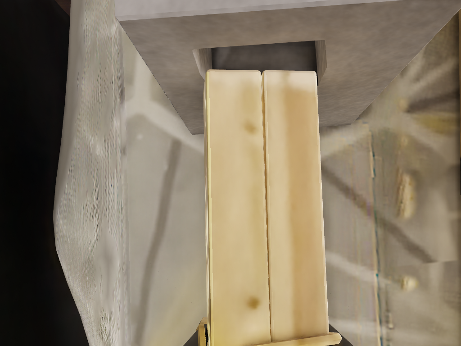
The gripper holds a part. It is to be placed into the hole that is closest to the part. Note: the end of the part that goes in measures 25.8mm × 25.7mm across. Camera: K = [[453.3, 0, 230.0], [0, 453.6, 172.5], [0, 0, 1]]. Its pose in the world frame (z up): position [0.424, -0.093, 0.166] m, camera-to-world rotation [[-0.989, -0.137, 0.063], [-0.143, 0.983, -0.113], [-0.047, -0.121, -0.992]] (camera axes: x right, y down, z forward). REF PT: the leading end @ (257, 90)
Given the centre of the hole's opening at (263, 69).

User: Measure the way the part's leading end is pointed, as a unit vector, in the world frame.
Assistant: [0.17, -0.99, -0.04]
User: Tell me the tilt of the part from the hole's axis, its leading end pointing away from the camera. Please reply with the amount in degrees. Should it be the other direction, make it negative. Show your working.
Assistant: If it were straight, the part would be seen about 73° from end-on
It's seen about 70° from end-on
Its rear end leans 73 - 70 = 3° nearer to the camera, so its leading end points further from the camera
Answer: 3
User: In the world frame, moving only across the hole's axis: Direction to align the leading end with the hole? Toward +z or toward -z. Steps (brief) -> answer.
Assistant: Move to the right ≈ 1.6 mm, along [-0.98, -0.20, 0.04]
Move further from the camera ≈ -3.7 mm, along [-0.04, -0.01, -1.00]
z: 1.6 × 0.04 + -3.7 × -1.0 = 3.8 mm
Answer: +z
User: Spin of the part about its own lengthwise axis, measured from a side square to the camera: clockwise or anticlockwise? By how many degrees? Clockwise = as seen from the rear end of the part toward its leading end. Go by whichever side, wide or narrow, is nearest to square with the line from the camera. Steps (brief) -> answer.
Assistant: Across its leading end, its midline runs from (203, 89) to (311, 91)
Square to the camera, that would run from (203, 92) to (312, 87)
So it's rolled about 10° clockwise
Answer: 10° clockwise
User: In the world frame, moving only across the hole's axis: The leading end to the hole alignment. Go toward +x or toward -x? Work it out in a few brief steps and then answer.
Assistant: Move to the right ≈ 1.6 mm, along [-0.98, -0.20, 0.04]
Move further from the camera ≈ -3.7 mm, along [-0.04, -0.01, -1.00]
x: 1.6 × -0.98 + -3.7 × -0.04 = -1.4 mm
Answer: -x
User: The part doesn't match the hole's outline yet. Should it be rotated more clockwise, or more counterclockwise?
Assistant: It should be rotated more counterclockwise.
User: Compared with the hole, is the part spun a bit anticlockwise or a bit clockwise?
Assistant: clockwise
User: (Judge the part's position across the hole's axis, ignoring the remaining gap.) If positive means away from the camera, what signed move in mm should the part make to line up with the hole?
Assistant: -3.7 mm
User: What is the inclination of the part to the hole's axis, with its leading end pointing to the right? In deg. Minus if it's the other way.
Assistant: 2
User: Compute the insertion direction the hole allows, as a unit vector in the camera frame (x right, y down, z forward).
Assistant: [-0.05, -0.99, 0.12]
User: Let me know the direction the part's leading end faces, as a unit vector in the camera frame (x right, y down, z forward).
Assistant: [-0.02, -0.99, 0.16]
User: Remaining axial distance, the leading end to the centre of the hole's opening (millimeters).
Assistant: 3.5 mm
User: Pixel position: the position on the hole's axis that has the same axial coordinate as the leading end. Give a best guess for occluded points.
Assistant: (264, 84)
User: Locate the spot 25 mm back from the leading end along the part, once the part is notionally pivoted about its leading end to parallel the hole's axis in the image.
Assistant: (264, 196)
